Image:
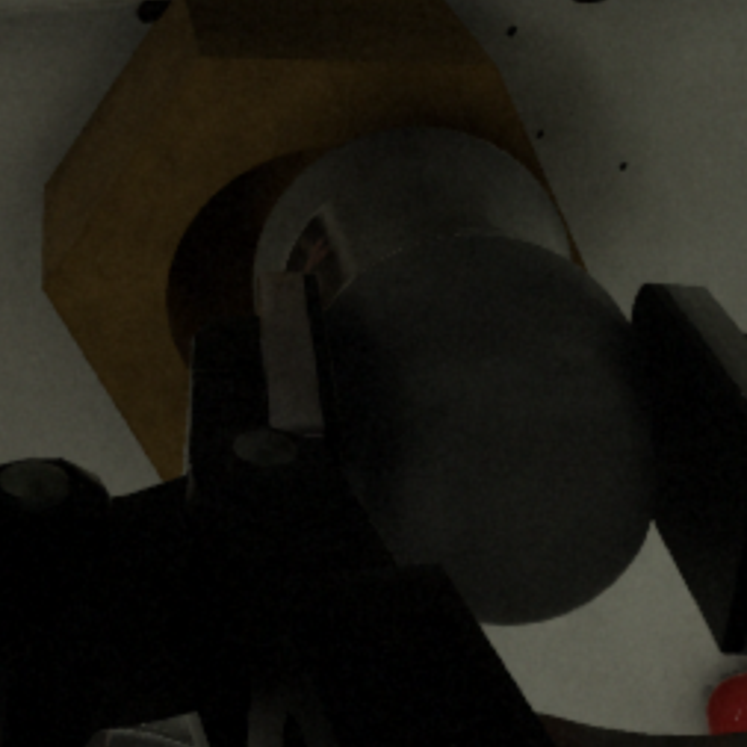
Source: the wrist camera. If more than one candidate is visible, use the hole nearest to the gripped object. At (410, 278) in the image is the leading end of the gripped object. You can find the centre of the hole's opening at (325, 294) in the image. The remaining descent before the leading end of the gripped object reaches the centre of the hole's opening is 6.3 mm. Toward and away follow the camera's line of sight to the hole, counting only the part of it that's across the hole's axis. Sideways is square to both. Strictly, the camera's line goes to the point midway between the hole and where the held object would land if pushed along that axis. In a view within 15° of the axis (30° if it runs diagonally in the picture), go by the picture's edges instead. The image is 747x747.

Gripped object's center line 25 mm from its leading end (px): (439, 340)
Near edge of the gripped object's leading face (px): (353, 136)
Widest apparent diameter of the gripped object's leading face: 317 px
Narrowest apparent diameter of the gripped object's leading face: 298 px
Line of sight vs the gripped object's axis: 20°
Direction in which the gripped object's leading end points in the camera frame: [0.00, -0.23, 0.97]
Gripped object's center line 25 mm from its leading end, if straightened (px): (453, 372)
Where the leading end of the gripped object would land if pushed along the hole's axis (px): (400, 258)
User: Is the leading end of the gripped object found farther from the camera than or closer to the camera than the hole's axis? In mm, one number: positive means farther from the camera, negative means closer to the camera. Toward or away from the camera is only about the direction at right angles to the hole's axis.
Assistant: -1.0
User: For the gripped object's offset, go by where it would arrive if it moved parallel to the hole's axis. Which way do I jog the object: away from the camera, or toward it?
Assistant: away
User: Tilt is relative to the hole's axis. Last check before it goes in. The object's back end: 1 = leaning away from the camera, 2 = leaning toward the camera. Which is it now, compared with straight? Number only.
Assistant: 2
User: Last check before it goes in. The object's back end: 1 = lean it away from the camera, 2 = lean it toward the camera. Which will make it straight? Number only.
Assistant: 1
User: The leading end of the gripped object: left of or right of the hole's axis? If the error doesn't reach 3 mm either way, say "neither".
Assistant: Right
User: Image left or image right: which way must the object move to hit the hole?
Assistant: Image left
